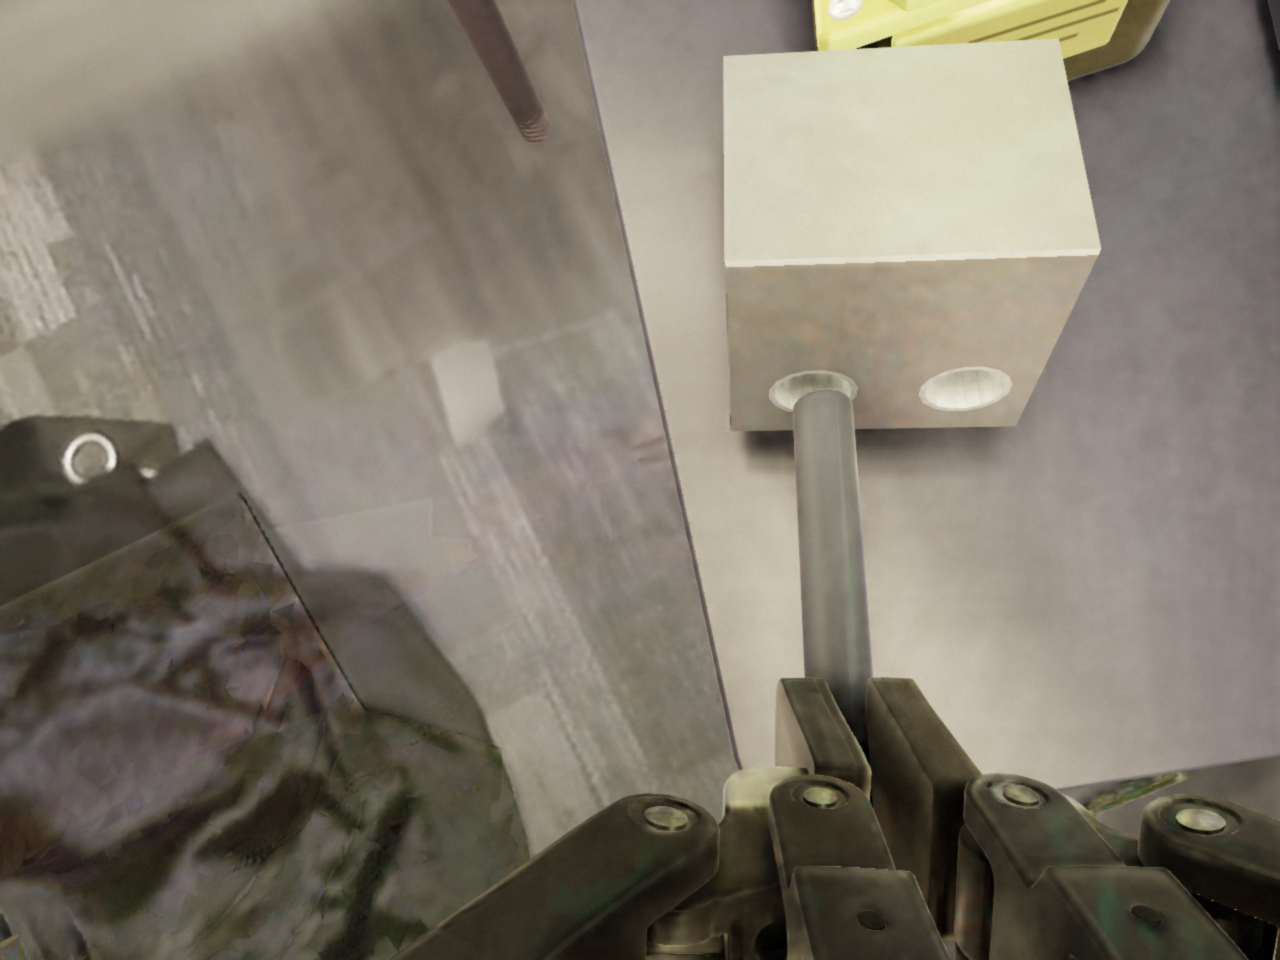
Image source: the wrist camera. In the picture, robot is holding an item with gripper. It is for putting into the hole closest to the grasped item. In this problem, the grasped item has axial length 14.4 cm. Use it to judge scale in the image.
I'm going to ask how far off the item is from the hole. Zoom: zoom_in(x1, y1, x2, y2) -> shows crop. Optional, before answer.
zoom_in(710, 300, 1010, 600)
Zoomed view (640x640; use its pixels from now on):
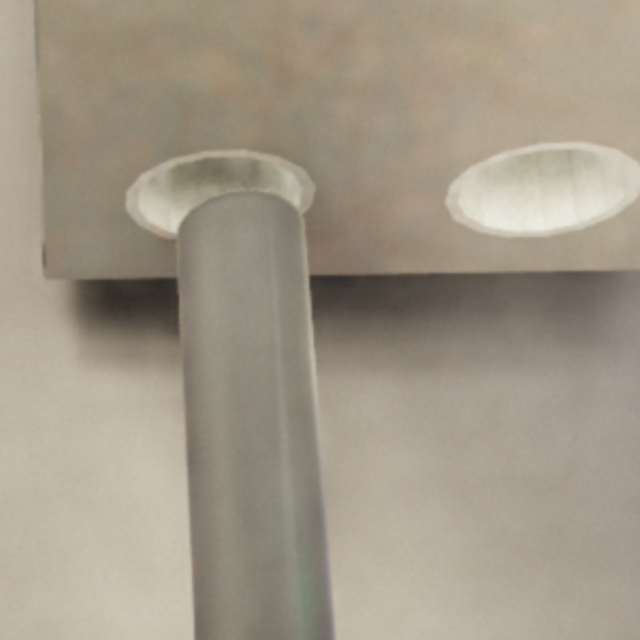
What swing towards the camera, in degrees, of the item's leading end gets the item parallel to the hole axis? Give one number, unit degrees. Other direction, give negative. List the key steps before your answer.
Leading end at (240, 211)
30 mm back along its center line: (260, 520)
If it were straight, that would be at (256, 523)
The difference has a component of 2.4 px closer to the camera
At about 4.5 px/mm, that's 2.4 / 4.5 = 0.5 mm
Its tail end leans asin(0.5 / 30) = 1° that way, so its leading end points farther from the camera
Answer: +1
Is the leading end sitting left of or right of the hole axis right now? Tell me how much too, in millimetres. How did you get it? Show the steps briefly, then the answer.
Leading end at (240, 211), hole at (219, 198)
Gap along the axis ≈ 0.6 mm
Pushed straight in, it lands at (239, 206)
Its miss has a component of 19.9 px right
Scale that way ≈ 11.36 px/mm
Offset = 19.9 / 11.36 = 1.8 mm
Answer: 1.8 mm right
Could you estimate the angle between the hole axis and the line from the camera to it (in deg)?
60
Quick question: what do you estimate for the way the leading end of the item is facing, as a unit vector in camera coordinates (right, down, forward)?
[0.02, -0.89, 0.45]
